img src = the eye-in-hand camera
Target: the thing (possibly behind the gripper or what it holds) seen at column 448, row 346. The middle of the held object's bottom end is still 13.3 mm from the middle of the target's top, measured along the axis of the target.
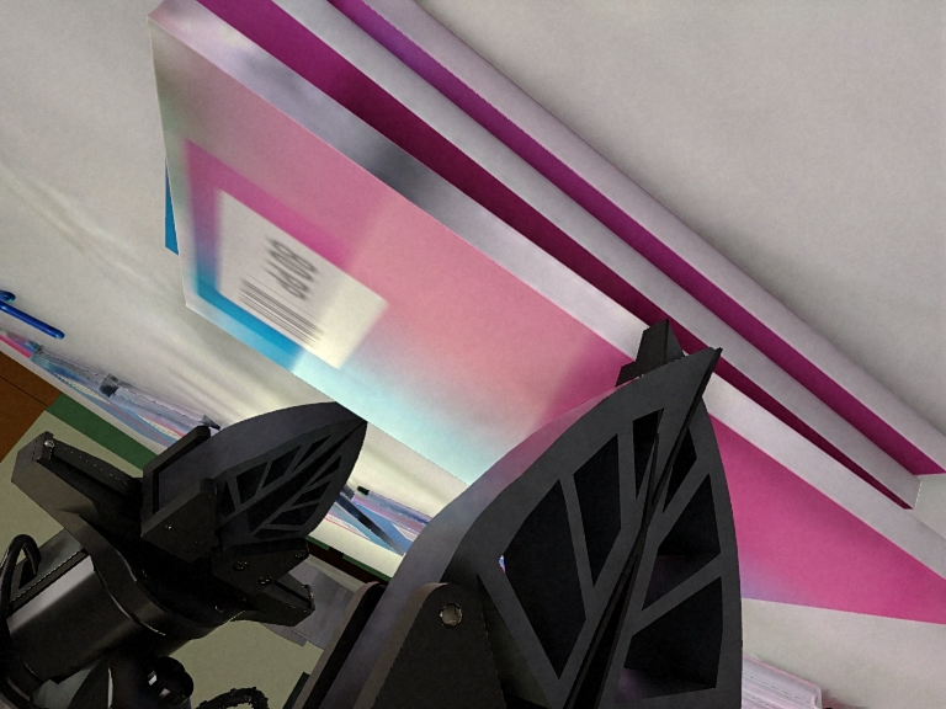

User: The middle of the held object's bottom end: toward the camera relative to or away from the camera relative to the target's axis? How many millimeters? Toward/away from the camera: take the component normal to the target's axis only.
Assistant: 15 mm toward

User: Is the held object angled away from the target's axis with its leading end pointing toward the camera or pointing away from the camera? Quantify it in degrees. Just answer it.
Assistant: 1° toward

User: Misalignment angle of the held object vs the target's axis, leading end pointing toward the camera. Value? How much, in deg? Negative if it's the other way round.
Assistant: 1

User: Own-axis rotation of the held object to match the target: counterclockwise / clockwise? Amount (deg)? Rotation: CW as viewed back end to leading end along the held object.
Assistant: 4° clockwise

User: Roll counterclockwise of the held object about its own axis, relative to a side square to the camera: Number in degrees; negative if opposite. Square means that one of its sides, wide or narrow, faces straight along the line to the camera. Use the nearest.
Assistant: -14
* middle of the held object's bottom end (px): [500, 402]
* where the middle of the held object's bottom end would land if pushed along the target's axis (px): [521, 364]
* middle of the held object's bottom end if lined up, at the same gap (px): [427, 381]
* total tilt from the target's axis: 1°
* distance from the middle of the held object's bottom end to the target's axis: 26 mm
